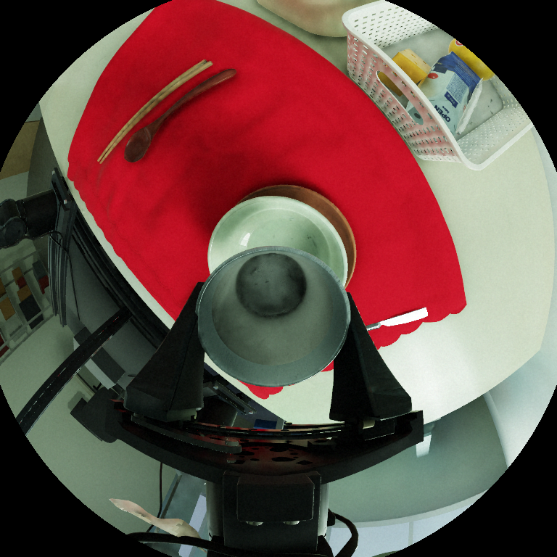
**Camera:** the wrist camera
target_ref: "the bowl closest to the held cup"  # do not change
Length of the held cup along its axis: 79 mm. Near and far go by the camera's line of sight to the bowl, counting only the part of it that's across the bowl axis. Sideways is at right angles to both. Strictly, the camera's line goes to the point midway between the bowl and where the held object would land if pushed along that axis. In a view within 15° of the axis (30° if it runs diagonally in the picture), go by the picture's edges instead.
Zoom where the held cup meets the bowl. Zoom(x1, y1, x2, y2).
zoom(110, 170, 380, 440)
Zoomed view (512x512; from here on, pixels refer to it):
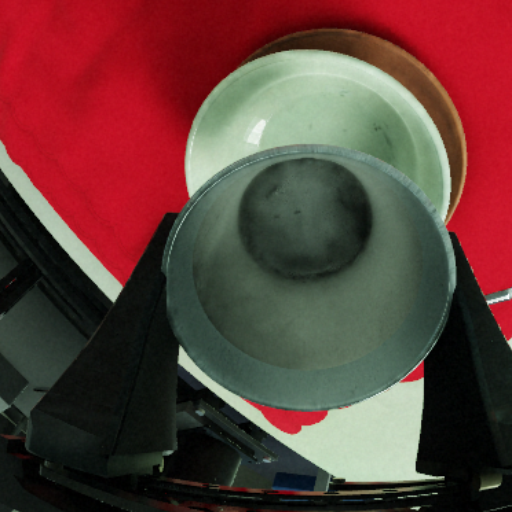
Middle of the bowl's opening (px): (308, 192)
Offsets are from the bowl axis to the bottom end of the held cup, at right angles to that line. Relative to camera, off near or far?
Far
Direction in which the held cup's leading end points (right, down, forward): [-0.05, -0.22, 0.97]
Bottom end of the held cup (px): (305, 219)
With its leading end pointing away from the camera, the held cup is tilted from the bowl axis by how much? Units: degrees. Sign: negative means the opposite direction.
19
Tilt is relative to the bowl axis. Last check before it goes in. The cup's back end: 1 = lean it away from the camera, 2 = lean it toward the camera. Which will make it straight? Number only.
1
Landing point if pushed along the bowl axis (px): (310, 208)
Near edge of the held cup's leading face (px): (331, 160)
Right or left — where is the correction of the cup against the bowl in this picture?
Left
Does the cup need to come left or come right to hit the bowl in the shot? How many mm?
Left, 4 mm
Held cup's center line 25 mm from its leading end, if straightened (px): (290, 250)
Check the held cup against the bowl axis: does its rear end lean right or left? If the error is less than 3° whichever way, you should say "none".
Right
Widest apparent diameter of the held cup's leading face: 128 px
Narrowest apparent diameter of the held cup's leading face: 123 px
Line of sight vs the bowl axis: 28°
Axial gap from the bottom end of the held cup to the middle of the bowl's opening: 11 mm
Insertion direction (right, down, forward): [0.19, -0.45, 0.87]
